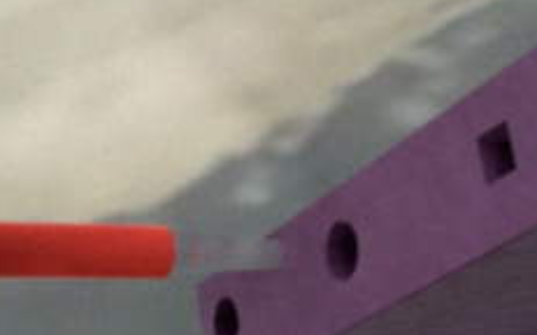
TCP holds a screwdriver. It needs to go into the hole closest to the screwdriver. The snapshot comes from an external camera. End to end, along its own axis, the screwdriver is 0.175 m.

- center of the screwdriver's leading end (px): (277, 254)
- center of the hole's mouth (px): (341, 250)
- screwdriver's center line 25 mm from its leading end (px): (72, 250)
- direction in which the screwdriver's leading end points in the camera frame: [0.91, 0.05, 0.42]
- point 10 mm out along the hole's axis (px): (266, 249)
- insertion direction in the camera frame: [0.90, 0.05, 0.44]
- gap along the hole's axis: 7.6 mm
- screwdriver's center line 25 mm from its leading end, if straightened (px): (74, 251)
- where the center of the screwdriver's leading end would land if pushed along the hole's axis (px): (334, 255)
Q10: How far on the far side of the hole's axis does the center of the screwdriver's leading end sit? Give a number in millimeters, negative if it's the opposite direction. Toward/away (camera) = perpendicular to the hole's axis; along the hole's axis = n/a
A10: 1.7
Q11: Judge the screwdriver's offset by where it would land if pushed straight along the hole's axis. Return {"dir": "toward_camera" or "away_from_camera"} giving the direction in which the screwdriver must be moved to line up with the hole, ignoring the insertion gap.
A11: {"dir": "toward_camera"}
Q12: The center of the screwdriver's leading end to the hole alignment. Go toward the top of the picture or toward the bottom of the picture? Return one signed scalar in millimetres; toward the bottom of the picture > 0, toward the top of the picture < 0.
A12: -0.5
